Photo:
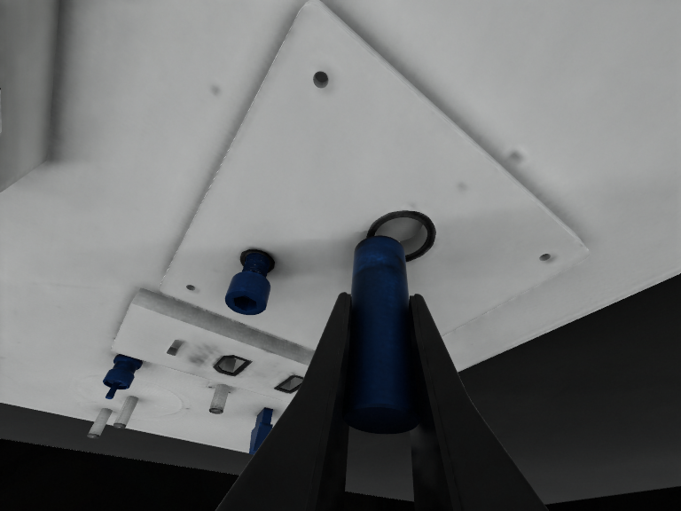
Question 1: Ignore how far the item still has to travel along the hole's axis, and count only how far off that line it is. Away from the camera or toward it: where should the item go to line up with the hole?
Toward it
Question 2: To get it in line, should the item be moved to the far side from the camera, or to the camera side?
To the camera side, 1.1 mm.
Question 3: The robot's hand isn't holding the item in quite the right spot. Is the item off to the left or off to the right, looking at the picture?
It's off to the left.
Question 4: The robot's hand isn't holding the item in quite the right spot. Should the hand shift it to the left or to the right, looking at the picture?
It should shift it to the right.
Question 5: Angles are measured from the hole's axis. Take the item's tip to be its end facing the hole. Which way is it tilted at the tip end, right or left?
right
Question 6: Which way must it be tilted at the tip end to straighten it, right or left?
left
